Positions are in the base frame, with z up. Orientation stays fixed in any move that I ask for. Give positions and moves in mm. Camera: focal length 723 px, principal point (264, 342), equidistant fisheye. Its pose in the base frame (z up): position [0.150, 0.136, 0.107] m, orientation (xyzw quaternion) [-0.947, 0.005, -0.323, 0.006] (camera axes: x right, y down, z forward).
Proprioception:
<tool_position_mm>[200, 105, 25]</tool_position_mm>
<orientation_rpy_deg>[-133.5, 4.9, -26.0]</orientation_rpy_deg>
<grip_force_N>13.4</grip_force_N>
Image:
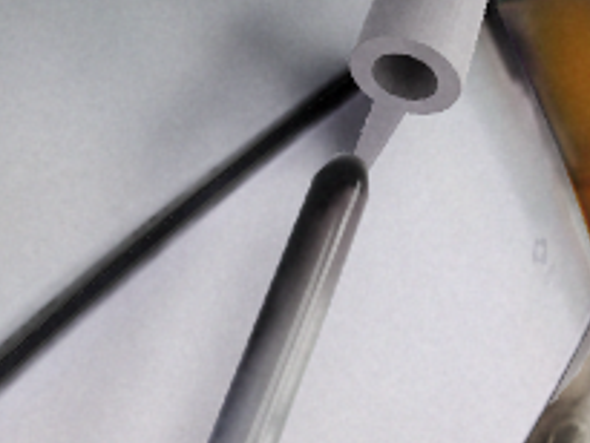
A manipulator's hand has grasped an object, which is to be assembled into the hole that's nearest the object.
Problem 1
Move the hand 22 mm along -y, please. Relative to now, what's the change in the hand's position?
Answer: [0, -22, 0]

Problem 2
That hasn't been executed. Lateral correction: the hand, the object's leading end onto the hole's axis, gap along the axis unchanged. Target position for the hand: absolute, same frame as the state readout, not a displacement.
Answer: [201, 105, 30]
